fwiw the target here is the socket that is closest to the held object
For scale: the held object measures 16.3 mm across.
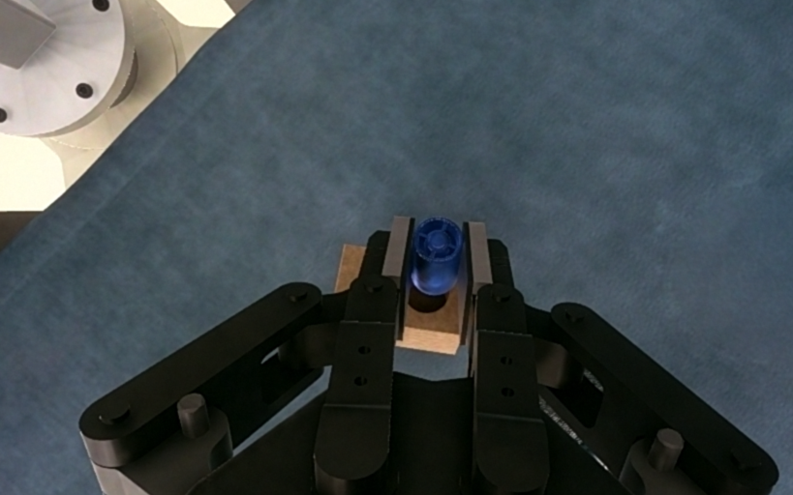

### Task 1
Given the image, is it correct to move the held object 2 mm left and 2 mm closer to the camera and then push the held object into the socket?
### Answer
No. Swing the held object's back end 2 degrees closer to the camera, pivoting on its leading end. Then make that move, and slide it straight in.
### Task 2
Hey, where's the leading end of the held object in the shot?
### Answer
(434, 273)
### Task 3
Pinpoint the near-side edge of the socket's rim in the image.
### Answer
(423, 312)
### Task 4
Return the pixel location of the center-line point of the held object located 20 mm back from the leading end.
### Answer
(436, 251)
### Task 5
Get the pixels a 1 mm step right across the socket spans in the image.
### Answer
2.6
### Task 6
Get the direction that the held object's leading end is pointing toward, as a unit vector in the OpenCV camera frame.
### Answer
[-0.03, 0.36, 0.93]
